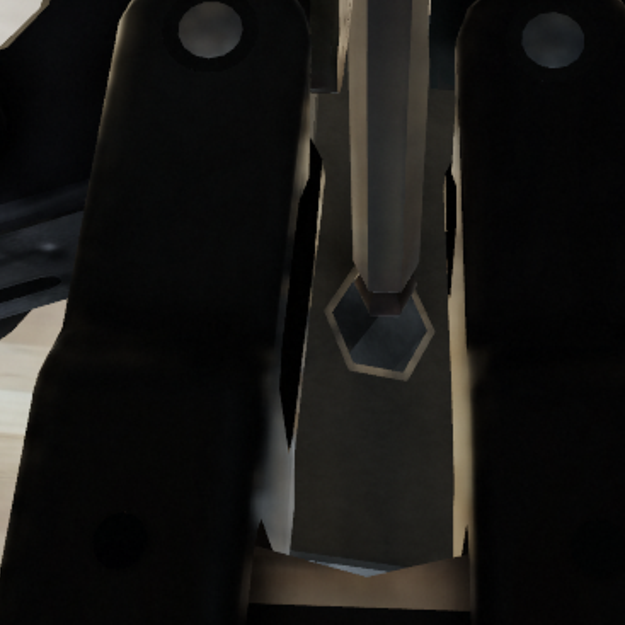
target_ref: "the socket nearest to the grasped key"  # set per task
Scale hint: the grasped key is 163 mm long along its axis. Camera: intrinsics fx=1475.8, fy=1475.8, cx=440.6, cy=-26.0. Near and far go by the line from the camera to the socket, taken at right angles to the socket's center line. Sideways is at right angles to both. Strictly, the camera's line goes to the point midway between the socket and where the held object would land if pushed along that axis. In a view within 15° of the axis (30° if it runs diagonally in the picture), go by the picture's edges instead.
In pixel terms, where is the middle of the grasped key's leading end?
(385, 296)
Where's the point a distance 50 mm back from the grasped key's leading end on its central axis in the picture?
(391, 109)
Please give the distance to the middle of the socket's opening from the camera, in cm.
21.9 cm
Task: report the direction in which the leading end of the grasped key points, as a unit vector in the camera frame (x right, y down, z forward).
[-0.04, 0.62, 0.79]
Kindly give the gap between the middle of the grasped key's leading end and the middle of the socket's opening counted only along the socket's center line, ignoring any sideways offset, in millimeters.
1 mm
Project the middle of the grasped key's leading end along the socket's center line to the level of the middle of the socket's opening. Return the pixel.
(382, 300)
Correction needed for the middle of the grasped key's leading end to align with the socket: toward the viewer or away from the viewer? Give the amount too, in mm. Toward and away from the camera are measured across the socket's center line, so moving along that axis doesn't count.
Toward, 3 mm
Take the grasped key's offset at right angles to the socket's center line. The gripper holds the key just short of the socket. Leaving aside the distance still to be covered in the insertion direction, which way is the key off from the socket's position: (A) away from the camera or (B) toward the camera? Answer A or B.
A
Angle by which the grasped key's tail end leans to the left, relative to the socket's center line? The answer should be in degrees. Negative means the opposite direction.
15
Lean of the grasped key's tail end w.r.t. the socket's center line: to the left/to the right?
Left
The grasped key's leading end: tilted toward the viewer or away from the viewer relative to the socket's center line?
Away
